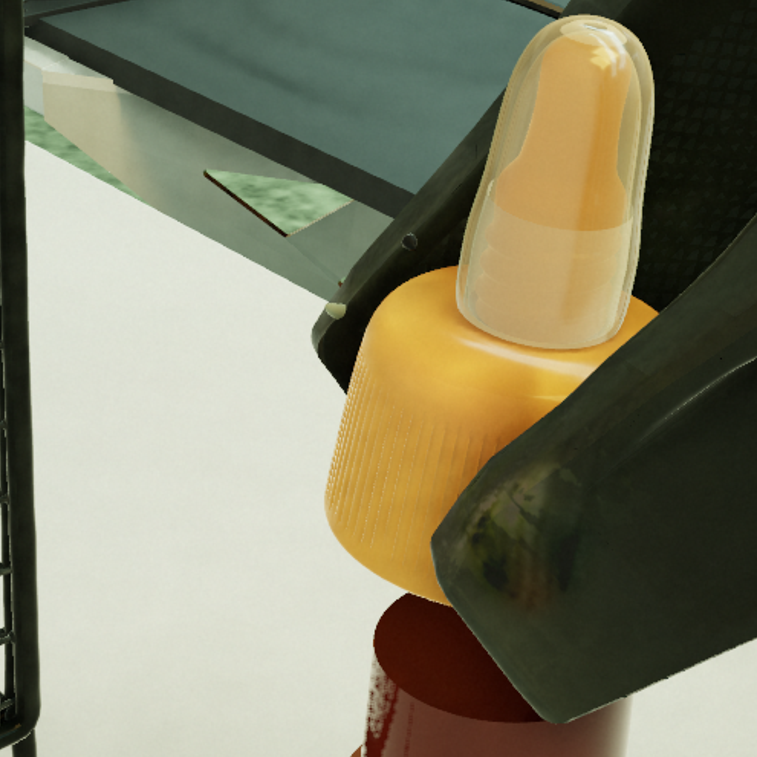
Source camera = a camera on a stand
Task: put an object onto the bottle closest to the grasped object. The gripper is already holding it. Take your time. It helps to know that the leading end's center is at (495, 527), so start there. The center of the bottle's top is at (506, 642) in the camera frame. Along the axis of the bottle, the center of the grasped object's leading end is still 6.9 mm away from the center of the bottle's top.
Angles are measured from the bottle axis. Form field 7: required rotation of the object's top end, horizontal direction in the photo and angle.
Left, 6°
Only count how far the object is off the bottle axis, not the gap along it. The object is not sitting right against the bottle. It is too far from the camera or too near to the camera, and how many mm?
Too far from the camera, by 8.9 mm.
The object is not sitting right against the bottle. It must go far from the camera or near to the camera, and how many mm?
Near to the camera, by 8.9 mm.
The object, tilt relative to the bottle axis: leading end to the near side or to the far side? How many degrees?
Near side, 2°
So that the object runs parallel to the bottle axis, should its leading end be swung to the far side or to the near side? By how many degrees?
Far side, 2°
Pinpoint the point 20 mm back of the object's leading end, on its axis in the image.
(533, 338)
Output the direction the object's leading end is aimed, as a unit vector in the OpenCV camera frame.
[-0.21, 0.87, 0.44]
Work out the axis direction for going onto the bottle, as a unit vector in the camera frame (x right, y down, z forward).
[-0.10, 0.87, 0.48]
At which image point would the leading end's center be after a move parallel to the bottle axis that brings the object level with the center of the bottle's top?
(491, 589)
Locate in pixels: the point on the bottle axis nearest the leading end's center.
(511, 579)
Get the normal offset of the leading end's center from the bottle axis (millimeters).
9.1 mm
